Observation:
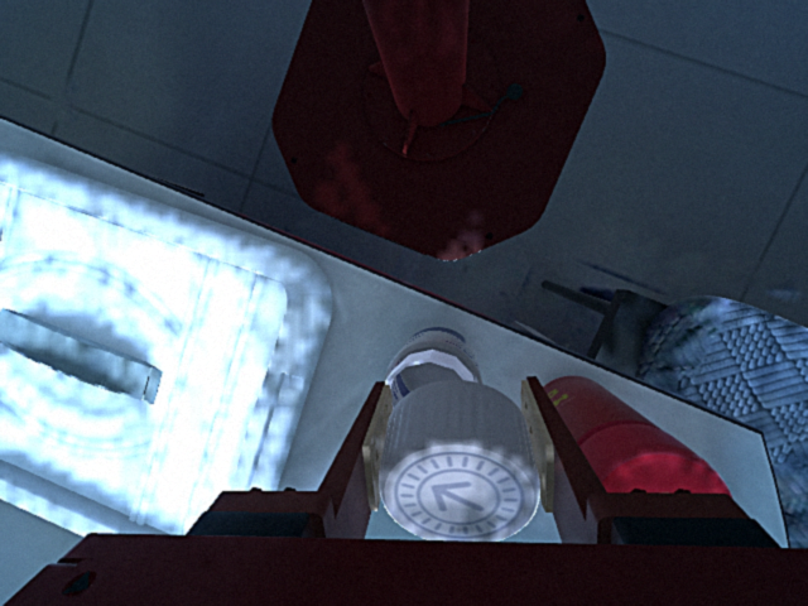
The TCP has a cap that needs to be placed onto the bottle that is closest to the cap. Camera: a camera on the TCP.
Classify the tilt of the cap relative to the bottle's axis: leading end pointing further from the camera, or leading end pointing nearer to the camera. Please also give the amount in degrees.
Nearer, 23°
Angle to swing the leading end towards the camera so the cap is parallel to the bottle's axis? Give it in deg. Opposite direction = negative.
-23
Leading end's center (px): (456, 435)
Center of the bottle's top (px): (428, 409)
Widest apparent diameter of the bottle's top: 102 px
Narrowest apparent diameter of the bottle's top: 97 px
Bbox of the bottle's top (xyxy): [378, 359, 479, 457]
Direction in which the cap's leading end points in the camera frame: [0.10, -0.45, 0.89]
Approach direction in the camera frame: [0.13, -0.06, 0.99]
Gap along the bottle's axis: 23.7 mm
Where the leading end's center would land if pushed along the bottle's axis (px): (456, 411)
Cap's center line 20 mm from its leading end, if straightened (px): (456, 462)
